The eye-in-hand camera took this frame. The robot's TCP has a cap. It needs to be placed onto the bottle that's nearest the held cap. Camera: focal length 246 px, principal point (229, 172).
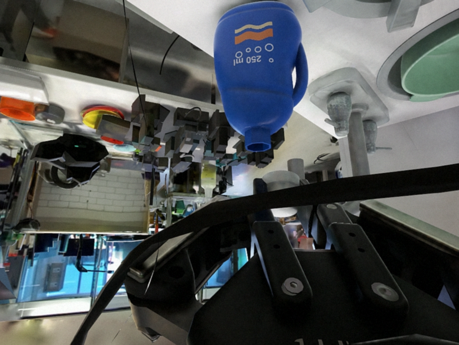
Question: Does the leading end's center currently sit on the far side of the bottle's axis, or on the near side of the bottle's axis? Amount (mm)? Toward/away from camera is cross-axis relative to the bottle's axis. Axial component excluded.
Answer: 6.5 mm to the near side
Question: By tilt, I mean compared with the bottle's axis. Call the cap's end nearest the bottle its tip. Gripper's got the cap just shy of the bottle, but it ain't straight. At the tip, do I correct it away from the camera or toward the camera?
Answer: Toward
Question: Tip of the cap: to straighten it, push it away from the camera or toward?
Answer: Toward
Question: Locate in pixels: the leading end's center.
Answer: (280, 179)
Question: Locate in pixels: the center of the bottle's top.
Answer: (258, 147)
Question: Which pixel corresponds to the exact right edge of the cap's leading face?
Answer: (299, 178)
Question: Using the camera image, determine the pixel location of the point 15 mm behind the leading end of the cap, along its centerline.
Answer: (281, 199)
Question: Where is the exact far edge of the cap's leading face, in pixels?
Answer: (279, 187)
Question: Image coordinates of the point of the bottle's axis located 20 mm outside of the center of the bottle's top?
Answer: (259, 173)
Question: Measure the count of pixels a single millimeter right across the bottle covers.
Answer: 1.4
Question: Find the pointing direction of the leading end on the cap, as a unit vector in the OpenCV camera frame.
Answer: [0.05, -0.86, 0.50]
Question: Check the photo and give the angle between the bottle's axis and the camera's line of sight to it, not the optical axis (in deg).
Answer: 69
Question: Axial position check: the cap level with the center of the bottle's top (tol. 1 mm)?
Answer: no
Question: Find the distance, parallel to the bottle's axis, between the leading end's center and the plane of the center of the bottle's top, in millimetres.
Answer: 26.3 mm
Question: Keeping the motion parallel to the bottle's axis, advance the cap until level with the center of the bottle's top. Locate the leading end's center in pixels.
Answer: (278, 142)
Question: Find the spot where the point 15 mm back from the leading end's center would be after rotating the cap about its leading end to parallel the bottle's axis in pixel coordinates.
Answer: (281, 201)
